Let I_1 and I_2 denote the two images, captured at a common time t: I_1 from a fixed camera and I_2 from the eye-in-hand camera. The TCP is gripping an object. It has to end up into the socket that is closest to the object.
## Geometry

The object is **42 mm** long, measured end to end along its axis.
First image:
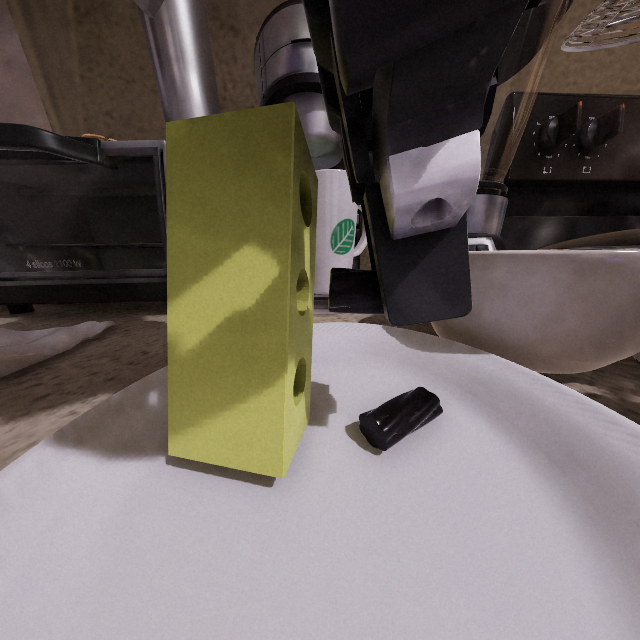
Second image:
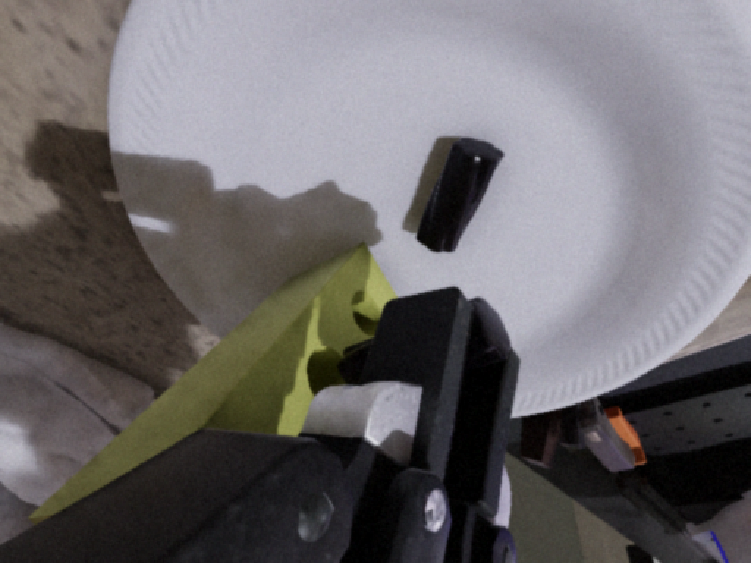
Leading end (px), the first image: (327, 290)
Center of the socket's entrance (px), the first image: (303, 293)
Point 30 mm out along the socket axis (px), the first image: (383, 294)
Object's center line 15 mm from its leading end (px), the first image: (368, 291)
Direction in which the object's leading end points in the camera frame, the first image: [-0.99, -0.07, 0.13]
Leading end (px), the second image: (355, 373)
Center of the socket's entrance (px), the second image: (329, 374)
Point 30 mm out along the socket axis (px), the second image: (416, 348)
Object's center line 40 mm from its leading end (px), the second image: (487, 325)
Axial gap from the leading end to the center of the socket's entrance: 9.7 mm
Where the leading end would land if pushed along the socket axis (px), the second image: (330, 381)
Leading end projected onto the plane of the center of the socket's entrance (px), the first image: (302, 289)
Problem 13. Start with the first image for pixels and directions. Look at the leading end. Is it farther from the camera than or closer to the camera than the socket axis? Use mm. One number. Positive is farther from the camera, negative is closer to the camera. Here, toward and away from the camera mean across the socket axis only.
-1.3
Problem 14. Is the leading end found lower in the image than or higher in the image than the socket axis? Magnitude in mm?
Higher, 1.3 mm
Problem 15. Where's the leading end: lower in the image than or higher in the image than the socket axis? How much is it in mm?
Higher, 1.3 mm
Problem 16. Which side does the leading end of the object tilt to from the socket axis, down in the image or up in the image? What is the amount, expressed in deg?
Up, 1.5°
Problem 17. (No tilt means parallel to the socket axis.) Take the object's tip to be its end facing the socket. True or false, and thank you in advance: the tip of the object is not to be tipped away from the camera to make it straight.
False
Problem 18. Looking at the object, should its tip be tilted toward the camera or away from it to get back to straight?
away
